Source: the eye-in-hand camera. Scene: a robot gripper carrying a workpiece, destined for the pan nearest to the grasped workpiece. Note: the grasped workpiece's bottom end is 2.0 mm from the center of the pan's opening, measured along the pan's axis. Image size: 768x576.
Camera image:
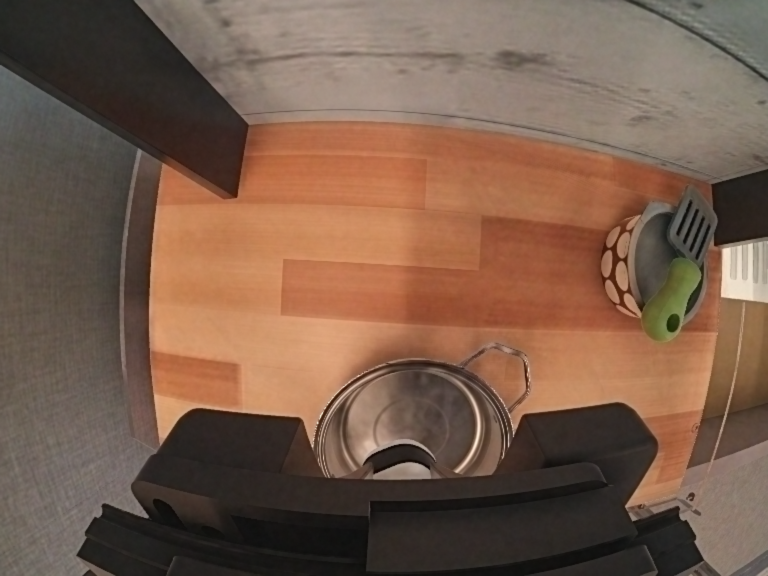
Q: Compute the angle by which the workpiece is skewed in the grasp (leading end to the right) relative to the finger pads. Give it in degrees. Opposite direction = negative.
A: -1

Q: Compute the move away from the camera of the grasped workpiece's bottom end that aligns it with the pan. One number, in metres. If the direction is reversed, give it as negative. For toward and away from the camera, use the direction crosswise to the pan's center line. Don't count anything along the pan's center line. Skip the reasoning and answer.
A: -0.0048

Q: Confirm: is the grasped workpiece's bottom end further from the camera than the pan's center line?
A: yes

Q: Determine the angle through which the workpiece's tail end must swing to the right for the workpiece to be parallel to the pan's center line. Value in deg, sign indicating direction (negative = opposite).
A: -1

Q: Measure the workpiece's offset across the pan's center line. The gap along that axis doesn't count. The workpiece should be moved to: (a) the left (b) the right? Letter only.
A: b

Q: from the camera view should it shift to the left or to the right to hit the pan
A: to the right

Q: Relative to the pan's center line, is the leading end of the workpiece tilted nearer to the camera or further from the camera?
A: further

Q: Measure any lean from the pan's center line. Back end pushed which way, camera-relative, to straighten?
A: Away from the camera.
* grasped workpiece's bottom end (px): (399, 469)
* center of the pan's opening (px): (415, 457)
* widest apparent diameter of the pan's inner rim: 198 px
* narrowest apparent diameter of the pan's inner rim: 168 px
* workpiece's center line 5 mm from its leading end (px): (399, 474)
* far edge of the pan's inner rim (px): (421, 531)
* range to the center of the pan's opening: 17.7 cm
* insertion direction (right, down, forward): [0.01, -0.04, 1.00]
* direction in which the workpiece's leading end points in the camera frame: [0.01, 0.02, 1.00]
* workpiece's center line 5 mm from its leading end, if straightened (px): (399, 475)
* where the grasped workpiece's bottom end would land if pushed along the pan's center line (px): (399, 467)
